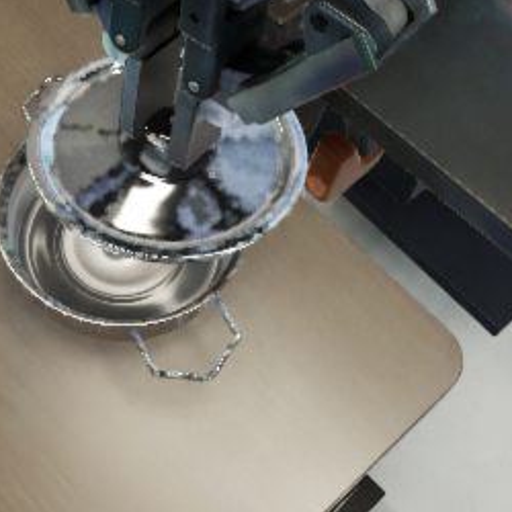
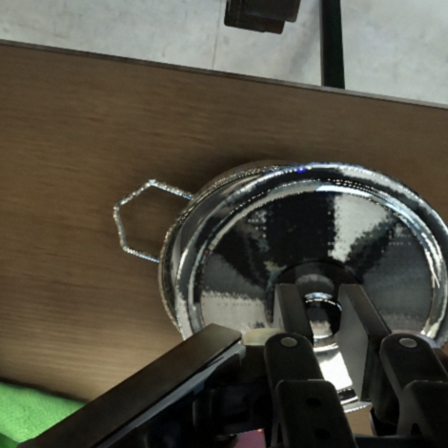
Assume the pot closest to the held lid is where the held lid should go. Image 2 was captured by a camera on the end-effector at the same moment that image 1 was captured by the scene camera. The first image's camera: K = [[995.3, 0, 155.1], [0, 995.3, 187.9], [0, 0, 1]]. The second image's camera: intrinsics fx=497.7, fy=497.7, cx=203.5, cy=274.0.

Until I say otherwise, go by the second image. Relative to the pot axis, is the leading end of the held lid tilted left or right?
Right
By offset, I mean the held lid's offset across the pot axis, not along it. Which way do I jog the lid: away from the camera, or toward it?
away
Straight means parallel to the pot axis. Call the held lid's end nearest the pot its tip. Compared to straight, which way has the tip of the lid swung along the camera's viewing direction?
Away from the camera
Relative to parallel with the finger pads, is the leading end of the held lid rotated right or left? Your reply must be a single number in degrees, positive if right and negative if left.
+2
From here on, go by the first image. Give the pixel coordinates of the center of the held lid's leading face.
[167, 148]
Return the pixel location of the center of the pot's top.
[123, 206]
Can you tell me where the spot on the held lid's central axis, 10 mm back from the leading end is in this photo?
[168, 129]
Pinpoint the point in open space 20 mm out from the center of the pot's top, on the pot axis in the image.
[125, 178]
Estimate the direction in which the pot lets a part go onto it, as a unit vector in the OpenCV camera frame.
[-0.05, 0.53, 0.85]
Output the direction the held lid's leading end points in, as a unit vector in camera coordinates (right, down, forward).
[-0.05, 0.62, 0.79]
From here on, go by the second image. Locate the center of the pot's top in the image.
[273, 278]
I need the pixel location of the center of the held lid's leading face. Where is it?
[313, 301]
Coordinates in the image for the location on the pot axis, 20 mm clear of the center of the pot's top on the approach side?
[279, 303]
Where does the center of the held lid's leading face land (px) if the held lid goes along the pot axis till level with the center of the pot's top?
[297, 255]
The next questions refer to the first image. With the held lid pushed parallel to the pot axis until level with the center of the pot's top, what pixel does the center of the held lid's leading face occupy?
[161, 201]
